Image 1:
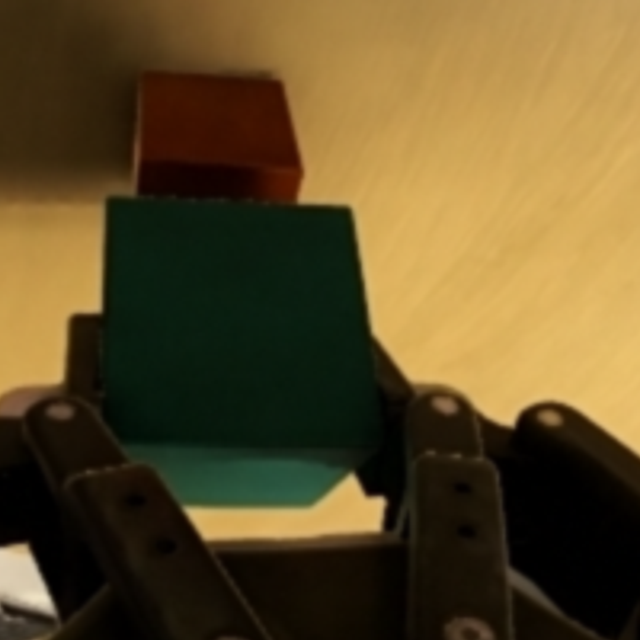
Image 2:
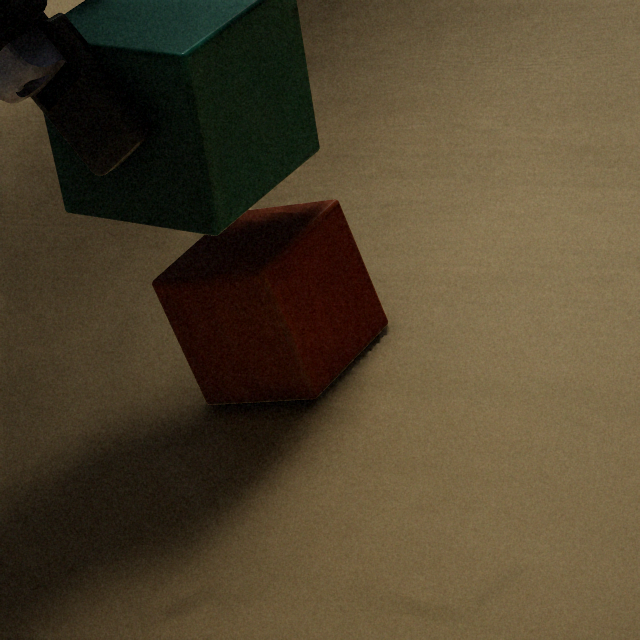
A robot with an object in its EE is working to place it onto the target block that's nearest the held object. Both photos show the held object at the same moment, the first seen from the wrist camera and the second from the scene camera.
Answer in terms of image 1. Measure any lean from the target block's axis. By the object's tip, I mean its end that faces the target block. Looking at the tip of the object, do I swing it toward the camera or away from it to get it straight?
Away

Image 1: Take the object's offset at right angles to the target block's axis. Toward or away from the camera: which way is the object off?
Toward the camera

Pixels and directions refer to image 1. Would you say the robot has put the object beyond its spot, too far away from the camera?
No

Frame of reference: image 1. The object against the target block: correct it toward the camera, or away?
away
